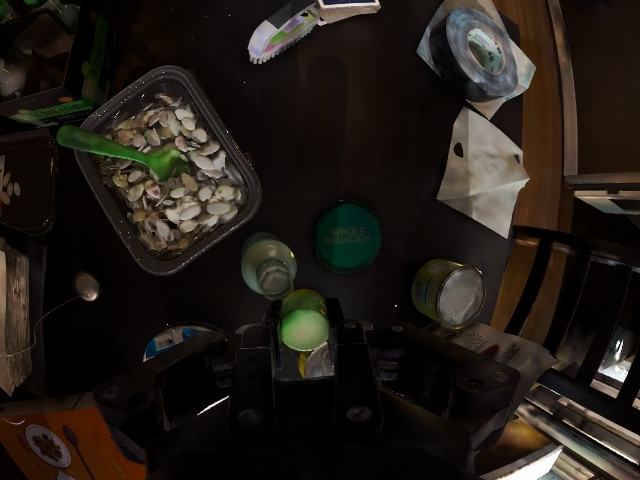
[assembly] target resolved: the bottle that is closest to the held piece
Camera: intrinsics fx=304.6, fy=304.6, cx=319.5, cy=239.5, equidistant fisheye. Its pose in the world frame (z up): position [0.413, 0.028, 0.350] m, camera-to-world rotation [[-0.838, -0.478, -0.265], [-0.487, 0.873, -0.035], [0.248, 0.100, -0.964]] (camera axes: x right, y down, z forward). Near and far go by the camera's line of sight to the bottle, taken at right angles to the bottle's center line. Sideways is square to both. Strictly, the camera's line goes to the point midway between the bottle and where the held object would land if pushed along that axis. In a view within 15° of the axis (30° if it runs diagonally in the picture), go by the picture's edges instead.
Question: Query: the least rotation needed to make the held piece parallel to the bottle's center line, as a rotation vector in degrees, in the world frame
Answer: [11, -6, 0]
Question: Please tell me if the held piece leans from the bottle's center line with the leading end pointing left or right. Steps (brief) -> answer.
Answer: Leading end at [303, 314]
10 mm back along its center line: [304, 323]
If it were straight, that would be at [307, 321]
The difference has a component of 4.2 px left
At about 1.98 px/mm, that's 4.2 / 1.98 = 2.1 mm
Its back end leans asin(2.1 / 10) = 12° that way, so its leading end points right
Answer: Right
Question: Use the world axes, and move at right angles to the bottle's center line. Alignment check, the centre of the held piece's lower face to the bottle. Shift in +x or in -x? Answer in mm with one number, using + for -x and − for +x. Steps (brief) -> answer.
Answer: Move right ≈ -5.8 mm, along [-0.56, -0.83, 0.00]
Move away from the camera ≈ -9.6 mm, along [-0.83, 0.56, 0.00]
x: -5.8 × -0.56 + -9.6 × -0.83 = 11.2 mm
Answer: -11.2
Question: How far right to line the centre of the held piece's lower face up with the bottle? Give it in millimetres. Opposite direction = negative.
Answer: -5.8
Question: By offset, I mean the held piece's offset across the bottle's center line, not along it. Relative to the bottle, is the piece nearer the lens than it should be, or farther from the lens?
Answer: Farther
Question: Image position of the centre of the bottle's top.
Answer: [278, 287]
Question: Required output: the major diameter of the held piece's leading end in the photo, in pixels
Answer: 47 px
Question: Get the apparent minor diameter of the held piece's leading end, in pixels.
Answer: 41 px
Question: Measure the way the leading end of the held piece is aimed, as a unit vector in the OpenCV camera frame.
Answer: [-0.07, -0.21, 0.97]
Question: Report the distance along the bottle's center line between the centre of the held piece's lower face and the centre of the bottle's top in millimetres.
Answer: 36.3 mm
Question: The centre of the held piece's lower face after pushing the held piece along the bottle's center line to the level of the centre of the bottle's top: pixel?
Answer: [292, 295]
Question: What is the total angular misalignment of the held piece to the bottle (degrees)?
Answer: 12°
